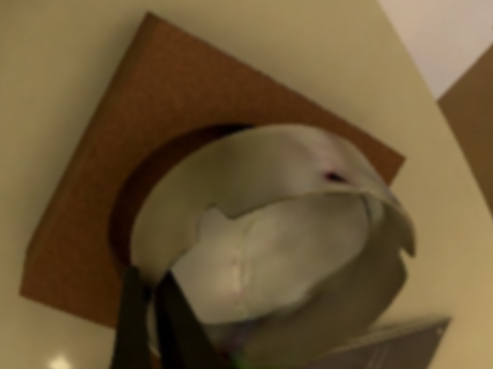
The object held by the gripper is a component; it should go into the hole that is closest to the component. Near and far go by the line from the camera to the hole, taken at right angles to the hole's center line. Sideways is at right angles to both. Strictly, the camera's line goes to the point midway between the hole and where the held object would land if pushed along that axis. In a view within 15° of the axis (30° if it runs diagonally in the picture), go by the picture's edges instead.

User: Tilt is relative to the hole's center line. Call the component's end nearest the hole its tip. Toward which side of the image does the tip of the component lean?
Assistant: Right
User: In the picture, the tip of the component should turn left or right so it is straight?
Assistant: left
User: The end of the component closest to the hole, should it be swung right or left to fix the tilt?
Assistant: It should be swung left.
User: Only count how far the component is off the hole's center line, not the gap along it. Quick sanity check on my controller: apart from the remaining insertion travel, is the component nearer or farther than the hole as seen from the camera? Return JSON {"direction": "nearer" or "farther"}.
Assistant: {"direction": "nearer"}
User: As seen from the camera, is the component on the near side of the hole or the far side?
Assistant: near
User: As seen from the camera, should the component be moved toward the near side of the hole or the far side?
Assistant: far
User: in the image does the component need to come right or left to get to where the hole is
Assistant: left
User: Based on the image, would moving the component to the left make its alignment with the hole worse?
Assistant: No
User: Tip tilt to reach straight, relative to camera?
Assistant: 12° away from the camera.
